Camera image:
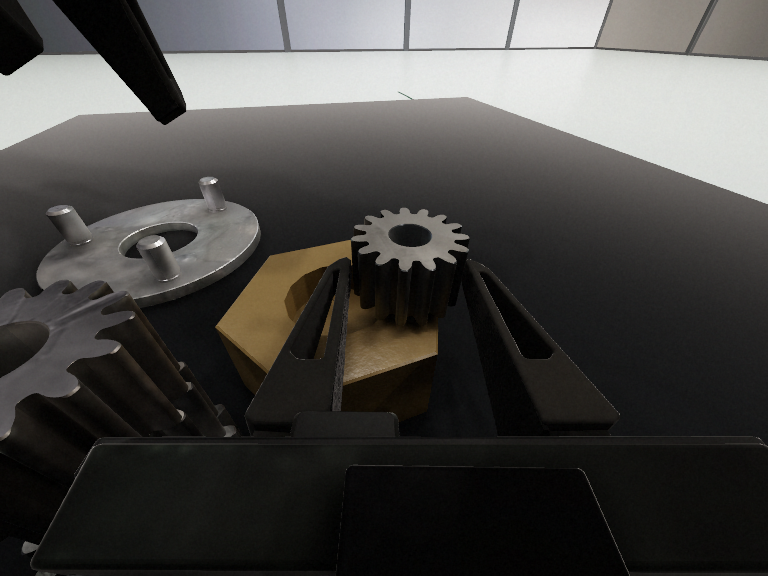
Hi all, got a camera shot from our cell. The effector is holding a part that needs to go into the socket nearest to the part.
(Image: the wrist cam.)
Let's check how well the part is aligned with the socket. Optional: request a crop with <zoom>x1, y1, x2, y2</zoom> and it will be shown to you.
<zoom>270, 160, 620, 510</zoom>
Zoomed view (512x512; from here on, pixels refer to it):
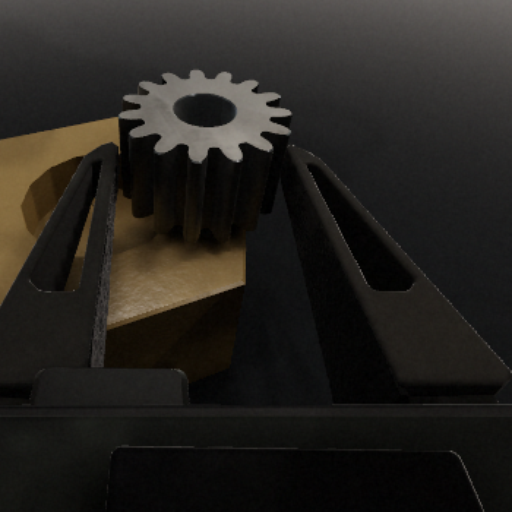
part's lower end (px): [198, 188]
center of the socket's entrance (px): [100, 198]
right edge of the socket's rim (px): [177, 195]
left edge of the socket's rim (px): [22, 200]
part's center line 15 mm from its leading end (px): [202, 144]
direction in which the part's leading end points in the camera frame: [-0.02, 0.75, 0.66]
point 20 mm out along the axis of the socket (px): [93, 140]
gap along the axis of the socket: 5 mm
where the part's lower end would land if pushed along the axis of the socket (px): [197, 200]
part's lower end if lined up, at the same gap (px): [99, 185]
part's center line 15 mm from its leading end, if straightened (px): [201, 143]
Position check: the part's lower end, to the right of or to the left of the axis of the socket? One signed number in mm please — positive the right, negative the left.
28
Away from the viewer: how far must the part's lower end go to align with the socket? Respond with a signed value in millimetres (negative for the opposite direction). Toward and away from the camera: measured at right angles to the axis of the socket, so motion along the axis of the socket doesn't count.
2
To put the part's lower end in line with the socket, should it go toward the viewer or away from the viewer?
away
